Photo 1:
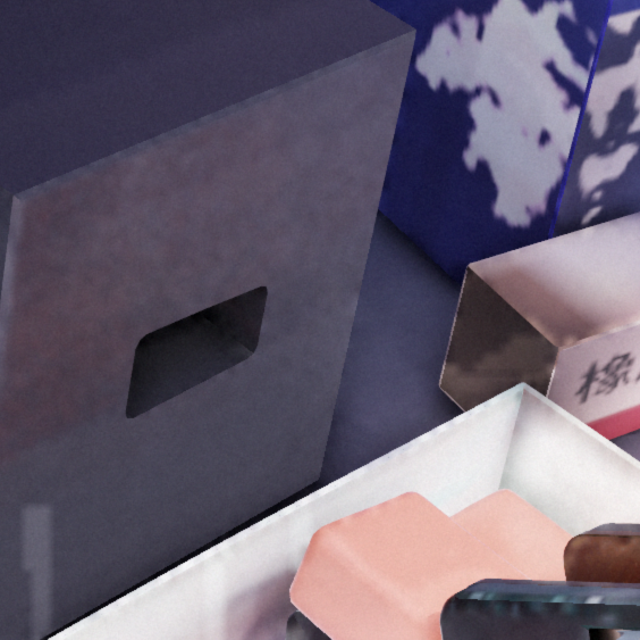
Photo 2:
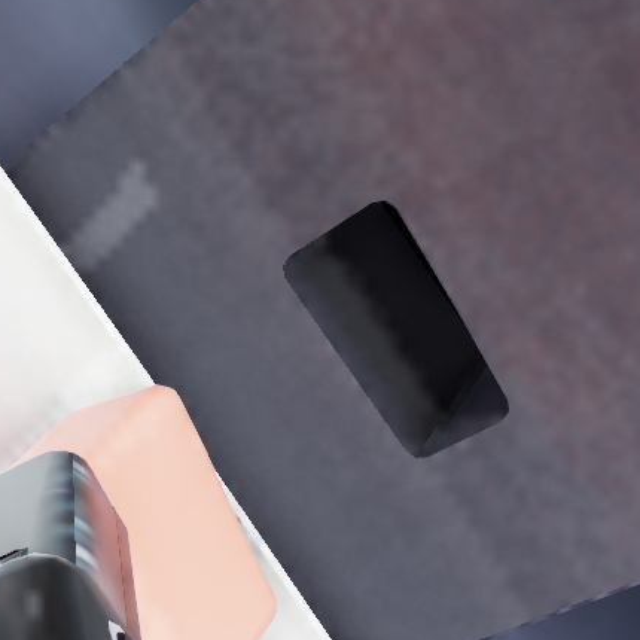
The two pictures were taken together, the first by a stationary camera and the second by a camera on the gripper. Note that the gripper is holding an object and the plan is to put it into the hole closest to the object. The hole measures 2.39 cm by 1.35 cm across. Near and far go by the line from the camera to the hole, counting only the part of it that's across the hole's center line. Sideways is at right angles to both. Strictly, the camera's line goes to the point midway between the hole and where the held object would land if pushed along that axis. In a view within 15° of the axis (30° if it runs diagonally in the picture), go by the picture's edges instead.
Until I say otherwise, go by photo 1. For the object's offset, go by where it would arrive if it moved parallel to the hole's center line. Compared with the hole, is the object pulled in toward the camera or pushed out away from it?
Pushed out

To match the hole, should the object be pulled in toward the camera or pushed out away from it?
Pulled in

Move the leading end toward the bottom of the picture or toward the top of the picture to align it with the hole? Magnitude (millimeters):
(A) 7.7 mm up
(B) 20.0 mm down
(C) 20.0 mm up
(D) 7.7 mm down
A

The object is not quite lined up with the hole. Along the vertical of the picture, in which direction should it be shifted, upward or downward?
Upward

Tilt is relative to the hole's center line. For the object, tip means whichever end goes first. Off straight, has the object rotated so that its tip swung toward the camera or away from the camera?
Toward the camera

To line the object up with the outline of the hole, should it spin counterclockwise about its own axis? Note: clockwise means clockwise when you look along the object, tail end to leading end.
yes

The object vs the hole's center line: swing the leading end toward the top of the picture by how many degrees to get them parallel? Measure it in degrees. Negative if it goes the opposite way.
-1

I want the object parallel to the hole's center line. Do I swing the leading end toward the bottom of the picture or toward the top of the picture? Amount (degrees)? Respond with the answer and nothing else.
1 degree down
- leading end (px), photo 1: (349, 537)
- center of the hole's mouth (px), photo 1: (198, 347)
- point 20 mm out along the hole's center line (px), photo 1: (310, 430)
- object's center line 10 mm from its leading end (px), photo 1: (410, 585)
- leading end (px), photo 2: (183, 506)
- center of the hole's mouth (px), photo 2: (400, 335)
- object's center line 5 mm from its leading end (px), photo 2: (155, 540)
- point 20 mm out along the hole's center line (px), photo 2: (326, 429)
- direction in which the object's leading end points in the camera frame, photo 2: [0.46, -0.55, 0.70]
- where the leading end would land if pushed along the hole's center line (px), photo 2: (317, 354)
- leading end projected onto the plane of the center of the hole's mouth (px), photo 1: (176, 406)

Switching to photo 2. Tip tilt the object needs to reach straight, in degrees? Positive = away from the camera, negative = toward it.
+4°
